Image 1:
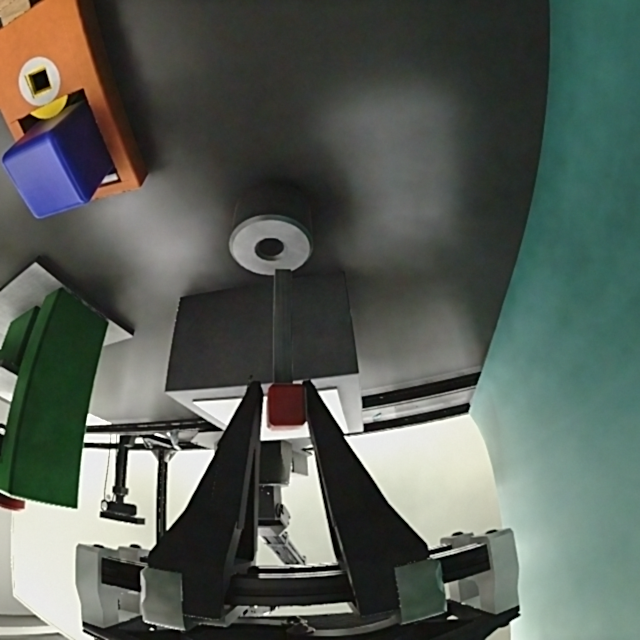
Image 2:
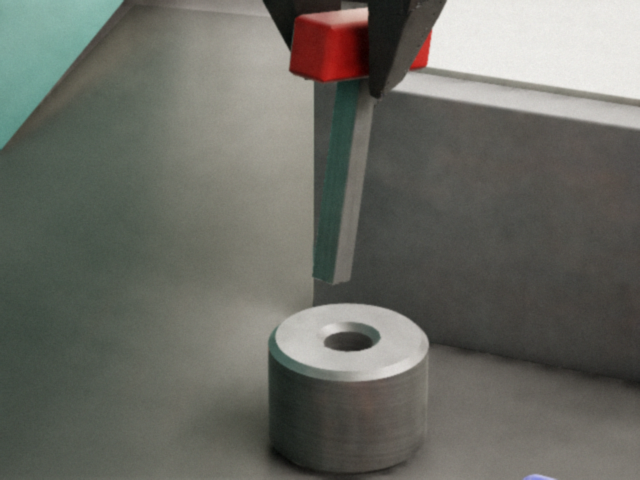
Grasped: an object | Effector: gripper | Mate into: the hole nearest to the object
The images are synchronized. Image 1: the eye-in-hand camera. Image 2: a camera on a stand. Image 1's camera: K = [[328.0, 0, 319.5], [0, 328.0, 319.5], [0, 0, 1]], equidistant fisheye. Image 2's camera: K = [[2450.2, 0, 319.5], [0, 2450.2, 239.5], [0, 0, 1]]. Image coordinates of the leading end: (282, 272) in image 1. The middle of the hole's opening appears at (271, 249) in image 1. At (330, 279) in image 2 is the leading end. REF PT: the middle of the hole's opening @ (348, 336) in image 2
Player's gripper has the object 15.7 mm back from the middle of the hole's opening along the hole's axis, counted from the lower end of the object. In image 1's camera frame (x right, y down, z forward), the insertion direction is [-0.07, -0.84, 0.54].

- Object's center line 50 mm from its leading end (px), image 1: (282, 373)
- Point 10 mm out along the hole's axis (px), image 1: (270, 263)
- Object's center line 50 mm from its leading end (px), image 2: (354, 101)
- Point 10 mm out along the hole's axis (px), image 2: (348, 303)
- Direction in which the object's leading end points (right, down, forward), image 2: [-0.13, 0.95, 0.28]
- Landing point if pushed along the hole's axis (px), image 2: (330, 330)
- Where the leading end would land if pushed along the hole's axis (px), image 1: (282, 249)
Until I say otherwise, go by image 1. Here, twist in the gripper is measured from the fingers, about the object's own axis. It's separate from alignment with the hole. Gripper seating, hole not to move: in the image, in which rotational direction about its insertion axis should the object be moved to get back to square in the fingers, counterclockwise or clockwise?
Counterclockwise
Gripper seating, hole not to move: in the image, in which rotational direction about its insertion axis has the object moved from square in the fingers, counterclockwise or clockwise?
Clockwise
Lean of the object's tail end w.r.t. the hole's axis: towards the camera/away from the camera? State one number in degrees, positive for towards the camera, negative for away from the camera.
-11
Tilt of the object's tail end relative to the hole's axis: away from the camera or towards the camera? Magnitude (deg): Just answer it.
Away, 11 degrees
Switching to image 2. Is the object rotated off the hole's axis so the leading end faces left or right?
Left
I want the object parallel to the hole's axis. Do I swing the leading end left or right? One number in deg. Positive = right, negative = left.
7
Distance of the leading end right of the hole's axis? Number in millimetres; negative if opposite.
-4.9
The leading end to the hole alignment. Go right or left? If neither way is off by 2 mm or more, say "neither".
Right
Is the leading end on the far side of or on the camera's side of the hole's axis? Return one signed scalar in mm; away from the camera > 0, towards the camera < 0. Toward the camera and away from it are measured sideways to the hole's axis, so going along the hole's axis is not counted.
3.4
